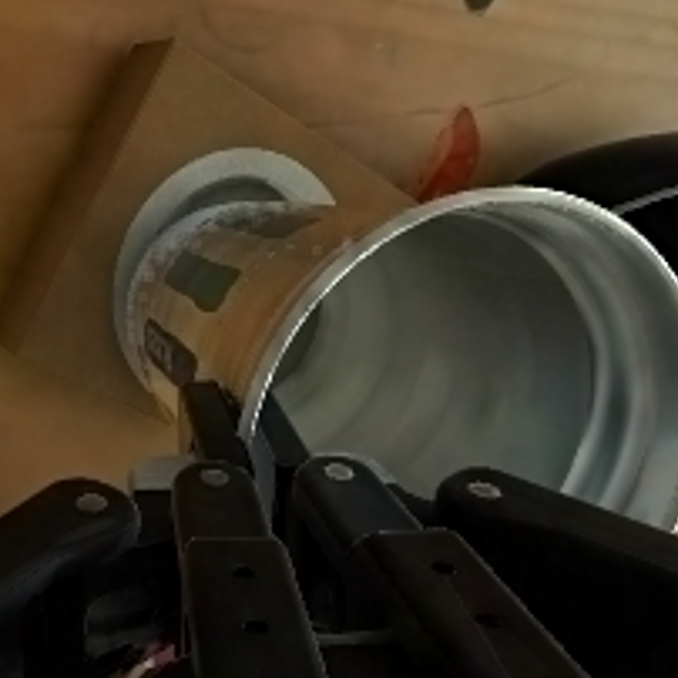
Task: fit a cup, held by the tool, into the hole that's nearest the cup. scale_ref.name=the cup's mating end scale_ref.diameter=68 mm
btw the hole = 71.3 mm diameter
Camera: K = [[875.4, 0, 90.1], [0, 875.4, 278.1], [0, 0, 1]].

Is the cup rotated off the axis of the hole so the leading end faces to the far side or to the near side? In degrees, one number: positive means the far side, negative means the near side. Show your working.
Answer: Leading end at (226, 308)
50 mm back along its center line: (299, 351)
If it were straight, that would be at (325, 348)
The difference has a component of 21.9 px to the near side
At about 3.1 px/mm, that's 21.9 / 3.1 = 7.1 mm
Its tail end leans asin(7.1 / 50) = 8° that way, so its leading end points to the far side
Answer: +8
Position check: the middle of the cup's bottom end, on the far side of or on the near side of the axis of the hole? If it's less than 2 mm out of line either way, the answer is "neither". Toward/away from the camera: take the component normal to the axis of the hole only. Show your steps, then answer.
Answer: Leading end at (226, 308), hole at (239, 287)
Gap along the axis ≈ 6.6 mm
Pushed straight in, it lands at (215, 304)
Its miss has a component of 16.1 px to the near side
Scale that way ≈ 2.65 px/mm
Offset = 16.1 / 2.65 = 6.1 mm
Answer: near side
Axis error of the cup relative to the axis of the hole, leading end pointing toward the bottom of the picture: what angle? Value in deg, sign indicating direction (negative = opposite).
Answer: -3
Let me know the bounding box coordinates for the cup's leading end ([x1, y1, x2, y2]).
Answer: [124, 203, 322, 408]
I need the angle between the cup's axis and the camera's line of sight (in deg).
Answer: 25°
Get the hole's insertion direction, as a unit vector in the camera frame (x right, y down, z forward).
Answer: [-0.37, -0.18, 0.91]
